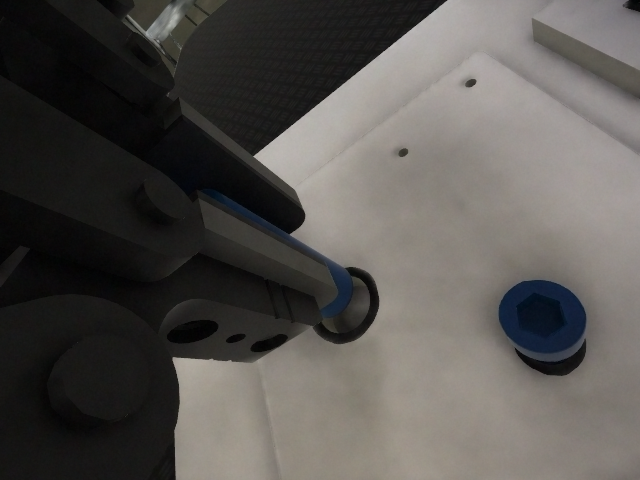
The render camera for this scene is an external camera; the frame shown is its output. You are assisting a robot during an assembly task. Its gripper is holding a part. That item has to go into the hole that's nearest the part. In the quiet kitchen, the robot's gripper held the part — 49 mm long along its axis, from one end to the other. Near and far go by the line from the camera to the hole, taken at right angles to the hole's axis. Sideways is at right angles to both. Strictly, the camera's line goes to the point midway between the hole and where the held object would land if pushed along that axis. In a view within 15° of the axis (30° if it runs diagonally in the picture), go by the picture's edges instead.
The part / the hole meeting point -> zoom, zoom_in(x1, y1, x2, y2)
zoom_in(280, 220, 400, 340)
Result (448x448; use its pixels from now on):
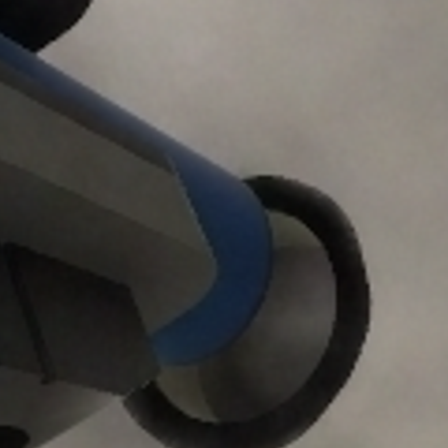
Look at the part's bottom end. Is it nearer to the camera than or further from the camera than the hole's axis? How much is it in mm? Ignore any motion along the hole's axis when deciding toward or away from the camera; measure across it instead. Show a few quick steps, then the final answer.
Leading end at [184, 264], hole at [234, 311]
Gap along the axis ≈ 4.4 mm
Pushed straight in, it lands at [213, 282]
Its miss has a component of 33.5 px further from the camera
Scale that way ≈ 10.66 px/mm
Offset = 33.5 / 10.66 = 3.1 mm
Answer: 3.1 mm further
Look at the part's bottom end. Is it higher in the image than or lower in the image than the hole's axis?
higher
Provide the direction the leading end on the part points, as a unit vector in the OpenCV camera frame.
[0.51, 0.34, 0.79]
